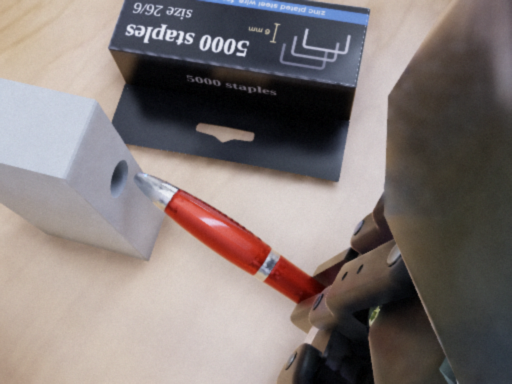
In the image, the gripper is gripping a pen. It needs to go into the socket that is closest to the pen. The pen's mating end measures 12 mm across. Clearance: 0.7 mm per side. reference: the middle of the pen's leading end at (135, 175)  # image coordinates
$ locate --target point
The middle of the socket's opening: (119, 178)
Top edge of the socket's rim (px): (124, 159)
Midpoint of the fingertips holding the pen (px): (329, 309)
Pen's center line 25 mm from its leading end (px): (195, 216)
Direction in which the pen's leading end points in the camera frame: [-0.83, -0.56, -0.01]
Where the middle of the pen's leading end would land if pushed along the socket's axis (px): (127, 173)
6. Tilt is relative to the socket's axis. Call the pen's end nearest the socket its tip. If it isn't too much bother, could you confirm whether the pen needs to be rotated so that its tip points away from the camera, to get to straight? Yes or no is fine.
Yes
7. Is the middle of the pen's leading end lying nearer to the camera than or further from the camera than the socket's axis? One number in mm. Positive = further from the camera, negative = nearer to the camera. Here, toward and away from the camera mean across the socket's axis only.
5.8
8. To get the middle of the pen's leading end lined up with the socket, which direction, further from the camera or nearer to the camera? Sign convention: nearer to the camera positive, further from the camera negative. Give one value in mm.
5.8
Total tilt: 22 deg
